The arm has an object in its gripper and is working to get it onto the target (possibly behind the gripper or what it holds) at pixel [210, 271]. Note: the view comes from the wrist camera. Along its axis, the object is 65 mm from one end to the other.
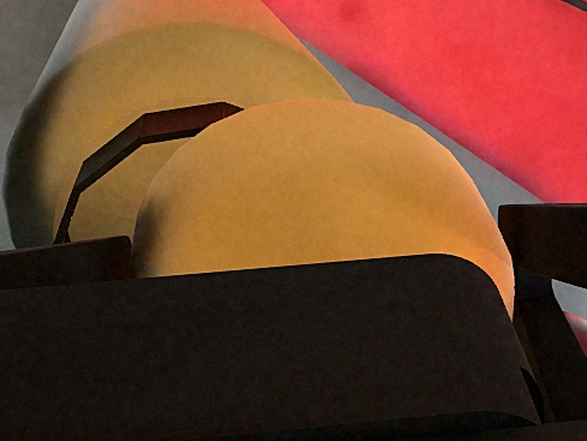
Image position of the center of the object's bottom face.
[317, 261]
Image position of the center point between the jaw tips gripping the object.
[320, 256]
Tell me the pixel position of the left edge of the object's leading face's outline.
[134, 277]
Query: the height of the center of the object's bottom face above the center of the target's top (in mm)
10.5 mm
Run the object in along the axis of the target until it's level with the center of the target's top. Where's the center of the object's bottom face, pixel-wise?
[311, 237]
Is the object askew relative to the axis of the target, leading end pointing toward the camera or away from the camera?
toward
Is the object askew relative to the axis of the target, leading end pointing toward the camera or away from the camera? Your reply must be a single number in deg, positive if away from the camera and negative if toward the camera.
-8
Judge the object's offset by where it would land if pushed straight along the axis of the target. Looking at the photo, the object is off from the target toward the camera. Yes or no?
Yes
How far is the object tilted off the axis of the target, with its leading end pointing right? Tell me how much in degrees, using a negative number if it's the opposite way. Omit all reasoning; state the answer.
5
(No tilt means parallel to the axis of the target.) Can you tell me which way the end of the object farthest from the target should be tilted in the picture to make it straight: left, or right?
Right
